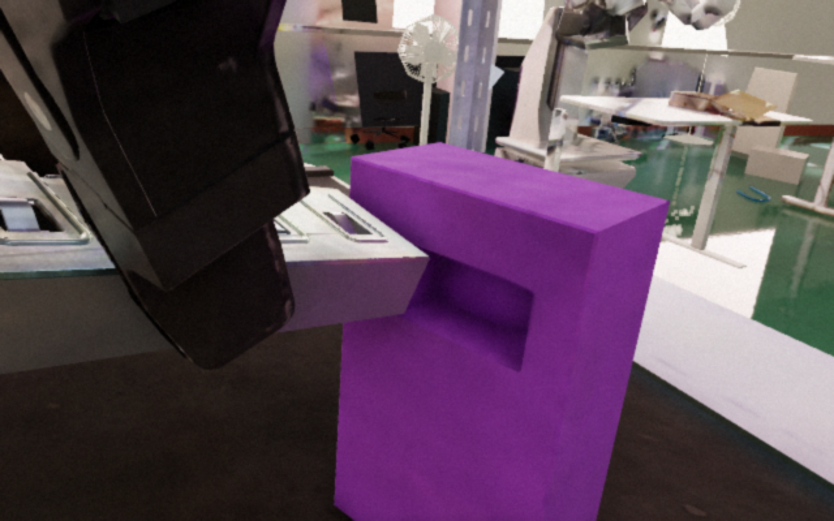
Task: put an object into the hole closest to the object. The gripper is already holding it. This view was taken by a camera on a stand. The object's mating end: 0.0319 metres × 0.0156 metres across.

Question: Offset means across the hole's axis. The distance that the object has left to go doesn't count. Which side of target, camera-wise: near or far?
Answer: Far.
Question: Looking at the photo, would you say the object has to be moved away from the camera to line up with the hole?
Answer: No
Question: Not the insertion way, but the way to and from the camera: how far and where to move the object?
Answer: 17 mm closer to the camera
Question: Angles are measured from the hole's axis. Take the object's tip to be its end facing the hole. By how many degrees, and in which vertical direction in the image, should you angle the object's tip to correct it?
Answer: 9° up
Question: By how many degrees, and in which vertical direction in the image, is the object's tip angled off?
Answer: 9° down
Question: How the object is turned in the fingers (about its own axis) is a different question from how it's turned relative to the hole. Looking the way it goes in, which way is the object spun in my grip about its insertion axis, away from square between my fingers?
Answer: Clockwise
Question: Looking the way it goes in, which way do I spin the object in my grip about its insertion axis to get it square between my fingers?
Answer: Counterclockwise
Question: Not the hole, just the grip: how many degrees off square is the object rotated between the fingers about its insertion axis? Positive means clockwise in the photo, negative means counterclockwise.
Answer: 4°
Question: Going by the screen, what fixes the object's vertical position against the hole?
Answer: Bring it lower
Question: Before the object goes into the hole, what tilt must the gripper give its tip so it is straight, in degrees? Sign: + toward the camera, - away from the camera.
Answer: +8°
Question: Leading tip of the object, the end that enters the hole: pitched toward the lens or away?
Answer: Away
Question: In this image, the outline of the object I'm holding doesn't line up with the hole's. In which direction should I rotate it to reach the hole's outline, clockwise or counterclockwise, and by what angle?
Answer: Counterclockwise, 14°.
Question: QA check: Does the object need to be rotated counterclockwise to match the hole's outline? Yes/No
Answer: Yes
